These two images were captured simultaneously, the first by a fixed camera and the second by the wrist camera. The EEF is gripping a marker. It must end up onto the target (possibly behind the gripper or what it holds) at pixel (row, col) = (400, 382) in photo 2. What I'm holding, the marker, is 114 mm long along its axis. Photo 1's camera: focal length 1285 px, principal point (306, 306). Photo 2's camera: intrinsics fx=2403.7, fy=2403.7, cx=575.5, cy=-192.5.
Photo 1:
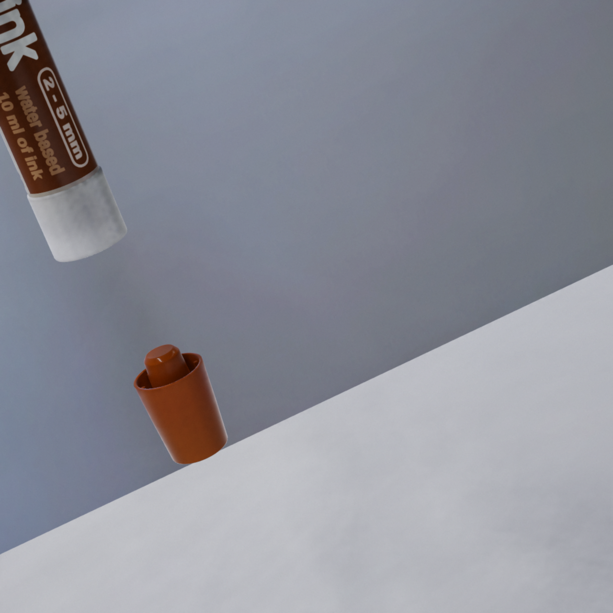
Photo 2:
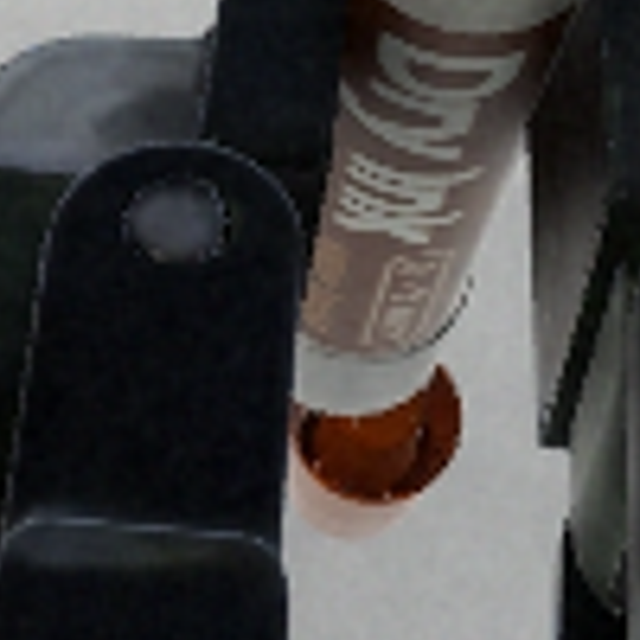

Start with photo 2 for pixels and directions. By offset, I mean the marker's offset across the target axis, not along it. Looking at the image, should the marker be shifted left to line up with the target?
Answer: No
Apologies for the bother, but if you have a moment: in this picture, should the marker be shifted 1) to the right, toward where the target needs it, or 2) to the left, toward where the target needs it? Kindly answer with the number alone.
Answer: 1
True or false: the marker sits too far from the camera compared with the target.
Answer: False
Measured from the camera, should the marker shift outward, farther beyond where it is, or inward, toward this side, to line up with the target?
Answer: Outward
